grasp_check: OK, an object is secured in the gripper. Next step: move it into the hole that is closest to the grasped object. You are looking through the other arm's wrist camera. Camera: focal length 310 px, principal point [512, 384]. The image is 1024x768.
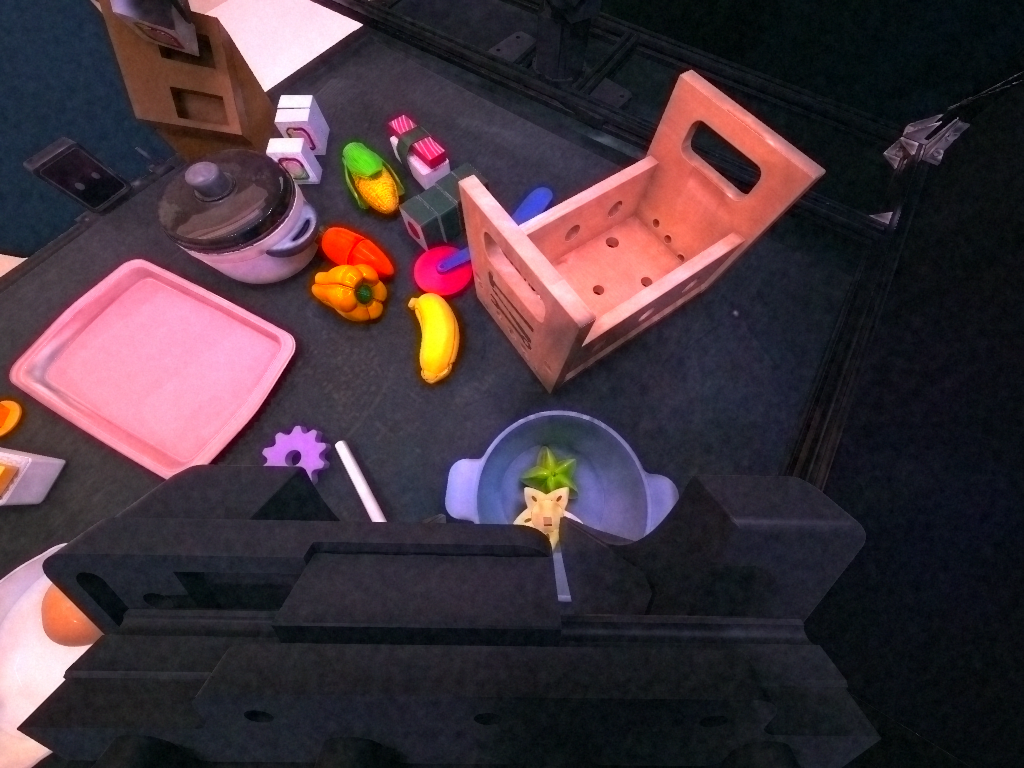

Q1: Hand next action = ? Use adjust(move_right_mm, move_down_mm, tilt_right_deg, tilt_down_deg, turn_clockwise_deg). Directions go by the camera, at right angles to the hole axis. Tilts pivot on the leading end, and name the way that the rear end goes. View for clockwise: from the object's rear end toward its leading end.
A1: adjust(6.8, 6.2, 0, 1, -5)
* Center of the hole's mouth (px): [185, 46]
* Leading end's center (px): [170, 33]
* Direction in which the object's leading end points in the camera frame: [-0.35, -0.35, 0.87]
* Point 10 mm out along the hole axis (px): [178, 40]
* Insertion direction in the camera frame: [-0.35, -0.37, 0.86]
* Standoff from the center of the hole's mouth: 3.3 mm
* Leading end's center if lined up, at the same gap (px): [183, 44]
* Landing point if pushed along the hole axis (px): [172, 35]
